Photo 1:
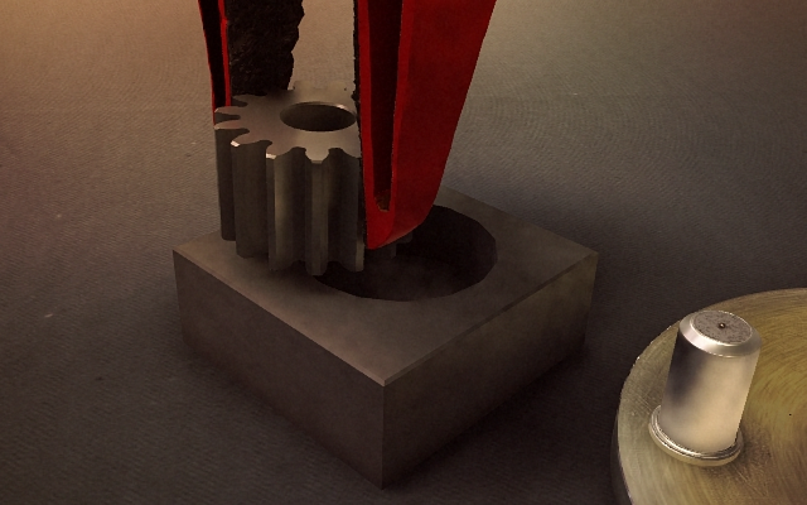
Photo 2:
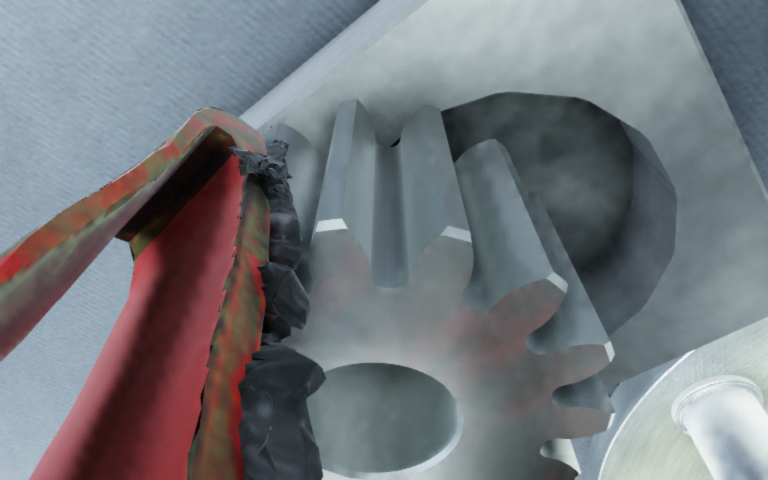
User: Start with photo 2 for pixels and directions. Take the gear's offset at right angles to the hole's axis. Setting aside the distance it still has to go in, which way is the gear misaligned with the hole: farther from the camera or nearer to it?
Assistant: Nearer
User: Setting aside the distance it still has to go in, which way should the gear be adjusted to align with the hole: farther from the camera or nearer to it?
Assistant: Farther
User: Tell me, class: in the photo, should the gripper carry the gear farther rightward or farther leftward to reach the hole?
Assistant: It should carry it farther rightward.
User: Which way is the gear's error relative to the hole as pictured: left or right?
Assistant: Left
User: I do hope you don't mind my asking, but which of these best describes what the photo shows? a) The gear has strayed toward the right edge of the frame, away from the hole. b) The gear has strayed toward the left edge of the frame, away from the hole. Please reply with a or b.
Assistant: b
